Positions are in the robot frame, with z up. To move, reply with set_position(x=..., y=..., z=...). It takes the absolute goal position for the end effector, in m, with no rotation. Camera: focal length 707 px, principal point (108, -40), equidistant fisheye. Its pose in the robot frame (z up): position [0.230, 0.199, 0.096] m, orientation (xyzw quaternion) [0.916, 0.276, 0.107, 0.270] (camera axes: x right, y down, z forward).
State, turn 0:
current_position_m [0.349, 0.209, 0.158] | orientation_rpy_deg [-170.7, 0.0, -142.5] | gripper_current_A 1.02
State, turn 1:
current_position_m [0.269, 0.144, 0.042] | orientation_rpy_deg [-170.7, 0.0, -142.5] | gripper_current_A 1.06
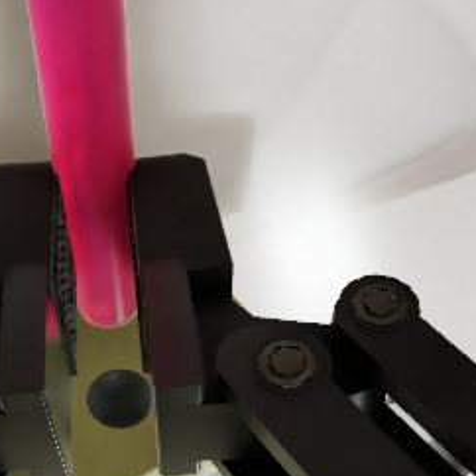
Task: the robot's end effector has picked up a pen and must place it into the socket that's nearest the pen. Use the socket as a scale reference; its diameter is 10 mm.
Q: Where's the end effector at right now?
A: [0.269, 0.144, 0.042]

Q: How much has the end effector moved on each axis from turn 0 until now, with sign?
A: [-0.080, -0.065, -0.116]

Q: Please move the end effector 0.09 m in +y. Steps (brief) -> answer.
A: Now at [0.269, 0.144, 0.042]
Move by [0.000, 0.090, 0.000]
x: 0.269 + 0.000 = 0.269
y: 0.144 + 0.090 = 0.234
z: 0.042 + 0.000 = 0.042
Answer: set_position(x=0.269, y=0.234, z=0.042)

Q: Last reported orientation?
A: [-170.7, 0.0, -142.5]
